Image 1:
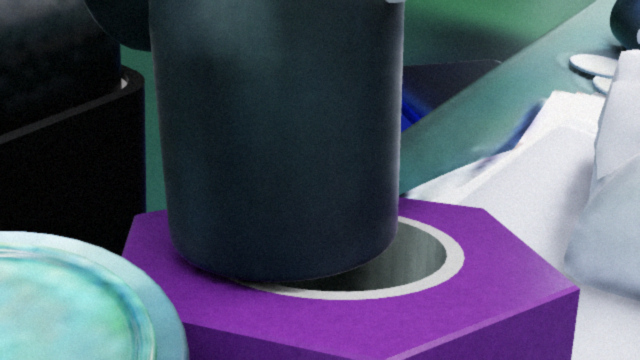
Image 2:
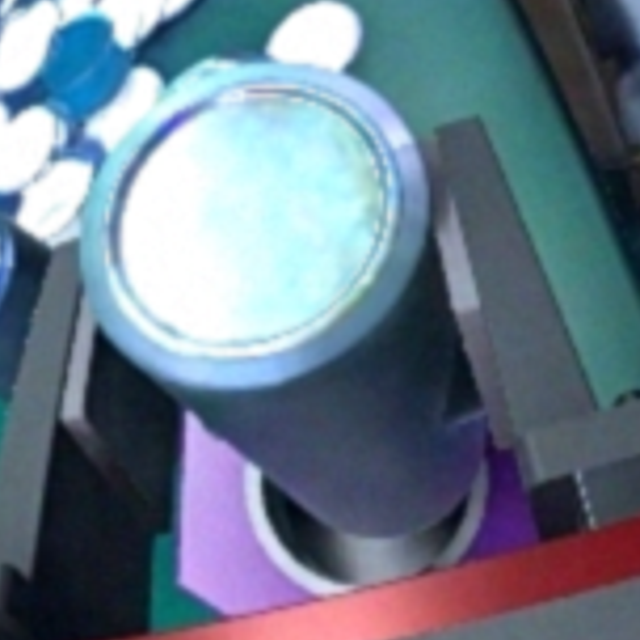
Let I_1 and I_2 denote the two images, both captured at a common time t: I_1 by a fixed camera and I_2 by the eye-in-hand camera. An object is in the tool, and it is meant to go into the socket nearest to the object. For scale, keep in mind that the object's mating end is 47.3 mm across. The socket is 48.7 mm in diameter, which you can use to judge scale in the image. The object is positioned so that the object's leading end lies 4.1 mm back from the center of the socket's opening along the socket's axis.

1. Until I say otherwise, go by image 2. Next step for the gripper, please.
Swing the object's tail end 4° to the right and 6° toward the bottom of the picture, pivoting on its leading end. Move the object 4.4 mm to the left and 9.5 mm toward the bottom of the picture. Then guide it straight in.
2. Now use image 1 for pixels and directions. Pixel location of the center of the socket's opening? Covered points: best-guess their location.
[332, 245]
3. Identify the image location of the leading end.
[284, 230]
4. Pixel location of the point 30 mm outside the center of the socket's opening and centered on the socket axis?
[336, 107]
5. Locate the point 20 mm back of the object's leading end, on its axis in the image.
[281, 140]
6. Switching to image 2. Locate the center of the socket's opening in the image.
[364, 480]
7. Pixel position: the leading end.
[382, 436]
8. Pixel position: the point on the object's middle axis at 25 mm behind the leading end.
[362, 404]
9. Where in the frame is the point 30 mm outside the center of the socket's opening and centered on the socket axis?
[348, 464]
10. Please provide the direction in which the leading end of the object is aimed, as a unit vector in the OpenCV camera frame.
[0.13, 0.36, 0.92]
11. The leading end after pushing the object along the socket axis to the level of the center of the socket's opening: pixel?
[383, 439]
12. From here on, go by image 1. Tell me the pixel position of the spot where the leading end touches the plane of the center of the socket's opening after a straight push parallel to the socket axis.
[284, 248]
